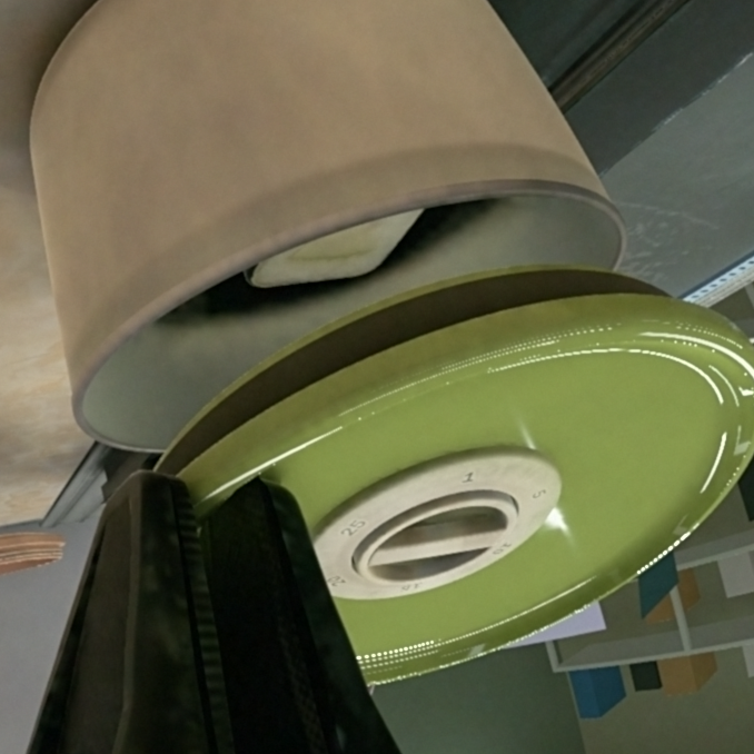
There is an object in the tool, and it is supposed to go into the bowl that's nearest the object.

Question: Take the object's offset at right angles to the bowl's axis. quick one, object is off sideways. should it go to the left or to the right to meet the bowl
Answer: to the left
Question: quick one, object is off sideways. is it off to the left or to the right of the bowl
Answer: to the right
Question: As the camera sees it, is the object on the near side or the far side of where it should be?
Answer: the near side
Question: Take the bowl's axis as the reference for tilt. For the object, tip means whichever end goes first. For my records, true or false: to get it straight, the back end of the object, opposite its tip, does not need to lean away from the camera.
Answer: False
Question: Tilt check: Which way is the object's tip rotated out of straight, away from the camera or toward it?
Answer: The tip is rotated 25° away from the camera.
